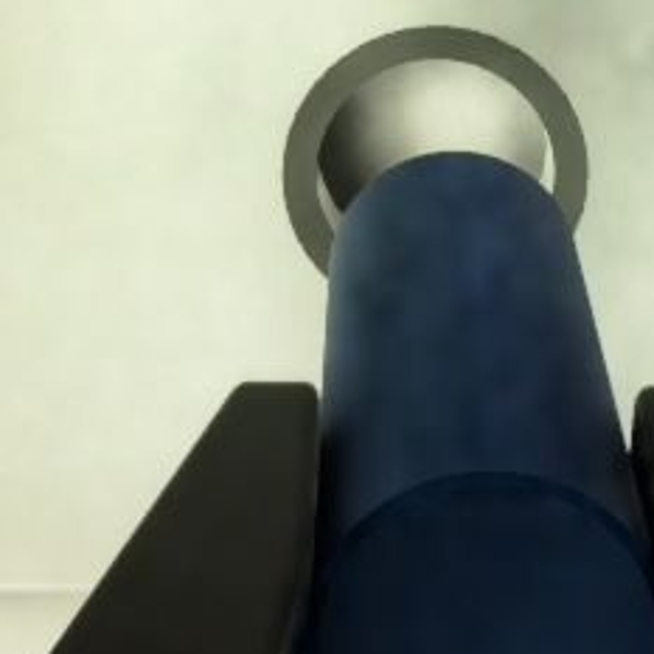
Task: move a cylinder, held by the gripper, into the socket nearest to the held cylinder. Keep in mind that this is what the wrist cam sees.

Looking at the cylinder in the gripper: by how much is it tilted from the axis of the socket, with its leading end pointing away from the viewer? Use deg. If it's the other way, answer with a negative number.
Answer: -2
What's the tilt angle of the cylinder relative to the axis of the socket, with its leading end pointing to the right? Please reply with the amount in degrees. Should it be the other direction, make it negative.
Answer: +1
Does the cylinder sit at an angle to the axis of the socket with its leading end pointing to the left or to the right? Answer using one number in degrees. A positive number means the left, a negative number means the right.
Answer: -1
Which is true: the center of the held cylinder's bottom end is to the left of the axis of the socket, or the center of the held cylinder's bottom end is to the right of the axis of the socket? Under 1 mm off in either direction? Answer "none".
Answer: none
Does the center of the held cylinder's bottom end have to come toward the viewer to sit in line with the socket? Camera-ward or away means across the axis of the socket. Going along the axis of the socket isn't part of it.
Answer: yes
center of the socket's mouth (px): [435, 175]
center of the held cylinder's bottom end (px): [453, 267]
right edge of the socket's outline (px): [554, 161]
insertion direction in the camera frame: [-0.04, -0.21, 0.98]
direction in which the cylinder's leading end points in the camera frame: [-0.03, -0.25, 0.97]
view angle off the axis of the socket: 16 deg
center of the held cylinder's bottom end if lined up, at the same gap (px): [443, 243]
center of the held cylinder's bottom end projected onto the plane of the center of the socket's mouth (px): [444, 197]
